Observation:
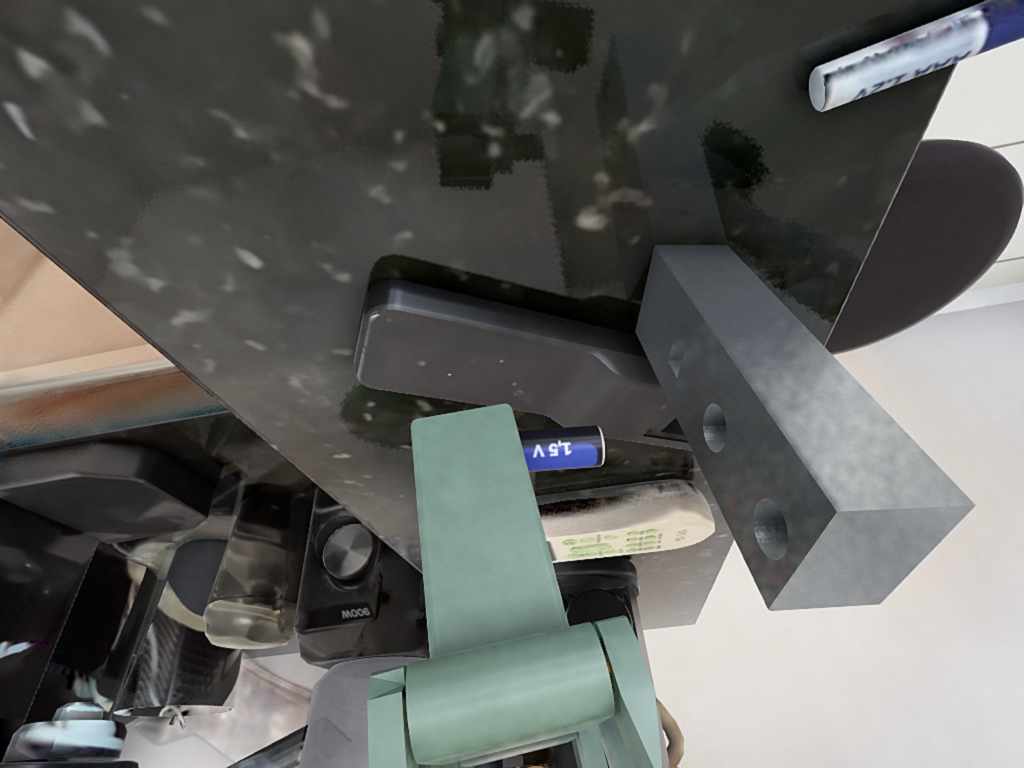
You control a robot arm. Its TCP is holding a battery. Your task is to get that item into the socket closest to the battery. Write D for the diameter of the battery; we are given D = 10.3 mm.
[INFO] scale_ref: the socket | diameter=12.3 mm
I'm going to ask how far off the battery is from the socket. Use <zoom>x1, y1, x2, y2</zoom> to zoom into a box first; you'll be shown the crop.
<zoom>450, 310, 770, 630</zoom>
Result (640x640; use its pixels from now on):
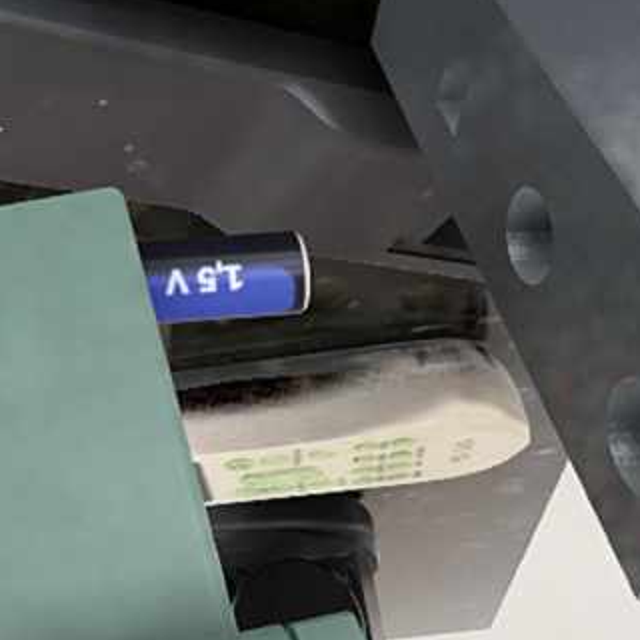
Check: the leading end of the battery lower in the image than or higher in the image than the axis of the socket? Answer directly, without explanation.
Lower
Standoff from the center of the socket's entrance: 0.0288 m
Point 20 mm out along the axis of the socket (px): (374, 240)
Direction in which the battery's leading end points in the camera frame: [1.00, -0.07, 0.04]
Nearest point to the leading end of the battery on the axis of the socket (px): (304, 242)
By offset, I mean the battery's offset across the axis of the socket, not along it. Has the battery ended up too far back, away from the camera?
Yes
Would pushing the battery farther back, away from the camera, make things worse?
Yes
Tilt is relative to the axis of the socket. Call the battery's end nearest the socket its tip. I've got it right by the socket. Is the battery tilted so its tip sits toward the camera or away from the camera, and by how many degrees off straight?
Tip toward the camera, 3°
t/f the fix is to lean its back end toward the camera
true
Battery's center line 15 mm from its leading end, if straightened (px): (184, 274)
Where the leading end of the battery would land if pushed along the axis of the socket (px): (525, 264)
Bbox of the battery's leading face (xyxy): [294, 230, 312, 312]
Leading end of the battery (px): (303, 271)
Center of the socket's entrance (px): (528, 235)
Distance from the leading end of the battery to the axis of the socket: 0.0038 m
